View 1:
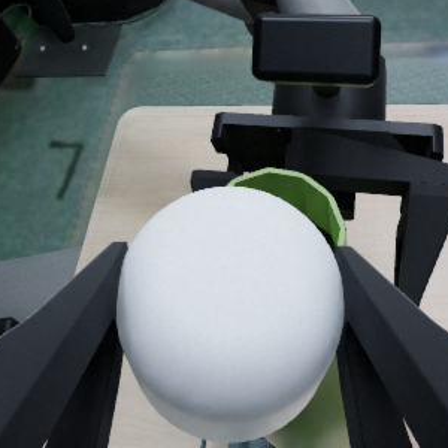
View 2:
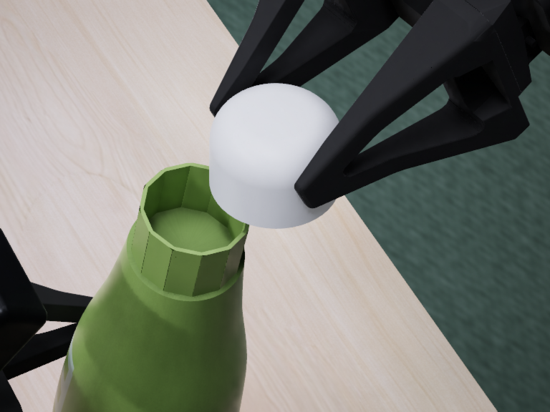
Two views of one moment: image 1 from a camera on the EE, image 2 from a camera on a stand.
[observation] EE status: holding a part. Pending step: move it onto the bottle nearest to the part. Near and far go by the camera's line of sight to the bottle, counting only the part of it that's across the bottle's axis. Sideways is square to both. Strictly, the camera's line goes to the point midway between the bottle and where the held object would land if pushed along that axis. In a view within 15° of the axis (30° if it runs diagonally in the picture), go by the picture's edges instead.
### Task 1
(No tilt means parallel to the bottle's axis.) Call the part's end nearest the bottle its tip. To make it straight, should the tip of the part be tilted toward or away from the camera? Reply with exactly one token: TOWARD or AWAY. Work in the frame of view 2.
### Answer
AWAY
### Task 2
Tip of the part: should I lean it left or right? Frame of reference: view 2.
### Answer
Left.
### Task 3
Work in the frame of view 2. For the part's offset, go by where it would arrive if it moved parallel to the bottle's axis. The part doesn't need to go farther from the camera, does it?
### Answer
No, it doesn't.
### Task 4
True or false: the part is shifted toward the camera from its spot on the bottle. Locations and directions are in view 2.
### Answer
False
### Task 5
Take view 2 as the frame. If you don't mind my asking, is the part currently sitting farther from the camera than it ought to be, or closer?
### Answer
farther
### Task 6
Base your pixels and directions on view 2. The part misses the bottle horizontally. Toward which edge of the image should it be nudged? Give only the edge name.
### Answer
left
